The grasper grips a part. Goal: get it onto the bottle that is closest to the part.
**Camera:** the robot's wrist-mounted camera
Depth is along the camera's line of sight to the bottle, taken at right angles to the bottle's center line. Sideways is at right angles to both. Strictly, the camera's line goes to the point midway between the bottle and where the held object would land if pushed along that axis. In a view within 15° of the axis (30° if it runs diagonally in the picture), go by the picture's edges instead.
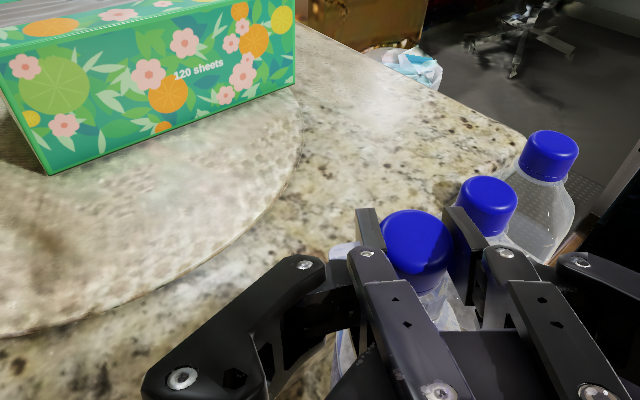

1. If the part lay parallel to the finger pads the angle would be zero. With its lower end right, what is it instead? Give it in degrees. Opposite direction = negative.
-1
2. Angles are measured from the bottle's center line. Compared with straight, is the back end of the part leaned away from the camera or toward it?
Toward the camera
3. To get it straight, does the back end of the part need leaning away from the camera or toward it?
Away from the camera
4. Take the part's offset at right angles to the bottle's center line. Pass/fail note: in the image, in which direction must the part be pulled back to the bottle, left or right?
Right
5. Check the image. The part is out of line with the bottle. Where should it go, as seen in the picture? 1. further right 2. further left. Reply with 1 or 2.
1
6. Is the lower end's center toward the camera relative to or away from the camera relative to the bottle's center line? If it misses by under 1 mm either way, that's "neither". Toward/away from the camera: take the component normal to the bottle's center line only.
Toward
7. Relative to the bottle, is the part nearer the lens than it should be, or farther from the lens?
Nearer
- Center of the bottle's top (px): (421, 280)
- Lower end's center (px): (406, 264)
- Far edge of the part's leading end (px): (416, 237)
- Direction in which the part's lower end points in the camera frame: [0.00, 0.64, 0.77]
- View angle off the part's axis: 33°
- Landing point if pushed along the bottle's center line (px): (401, 281)
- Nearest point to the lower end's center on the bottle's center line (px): (427, 263)
